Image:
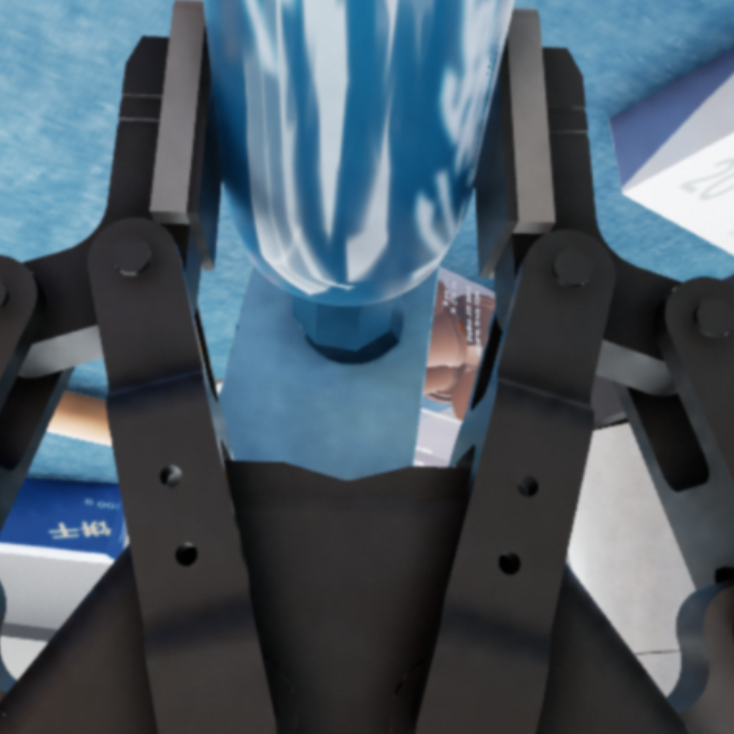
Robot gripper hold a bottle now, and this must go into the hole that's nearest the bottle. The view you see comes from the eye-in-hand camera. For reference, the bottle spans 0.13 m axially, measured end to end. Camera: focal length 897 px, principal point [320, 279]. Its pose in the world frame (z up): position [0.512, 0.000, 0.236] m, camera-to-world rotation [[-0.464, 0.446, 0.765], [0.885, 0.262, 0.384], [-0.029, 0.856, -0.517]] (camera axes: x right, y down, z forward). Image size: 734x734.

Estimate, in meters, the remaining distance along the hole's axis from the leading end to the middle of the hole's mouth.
0.004 m

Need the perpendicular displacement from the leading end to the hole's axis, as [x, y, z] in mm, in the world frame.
[-0.9, 1.8, -0.3]

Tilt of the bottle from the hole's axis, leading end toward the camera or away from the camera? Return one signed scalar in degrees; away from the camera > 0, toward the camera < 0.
-5

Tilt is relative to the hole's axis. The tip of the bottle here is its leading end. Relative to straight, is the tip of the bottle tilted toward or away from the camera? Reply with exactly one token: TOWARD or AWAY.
TOWARD

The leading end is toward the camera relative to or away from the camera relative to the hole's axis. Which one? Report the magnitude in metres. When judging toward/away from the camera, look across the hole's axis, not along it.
0.000 m

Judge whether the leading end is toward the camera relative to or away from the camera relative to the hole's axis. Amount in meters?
0.000 m

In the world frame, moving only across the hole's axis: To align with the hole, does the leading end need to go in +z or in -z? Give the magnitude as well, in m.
0.000 m

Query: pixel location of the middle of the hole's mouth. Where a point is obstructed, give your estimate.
[352, 315]

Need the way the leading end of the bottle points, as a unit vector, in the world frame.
[0.89, 0.46, 0.08]

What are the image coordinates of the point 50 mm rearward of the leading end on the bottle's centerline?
[353, 134]

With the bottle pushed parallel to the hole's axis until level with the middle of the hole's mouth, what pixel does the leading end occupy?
[343, 316]

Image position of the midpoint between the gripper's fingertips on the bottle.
[352, 64]

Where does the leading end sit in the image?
[343, 307]
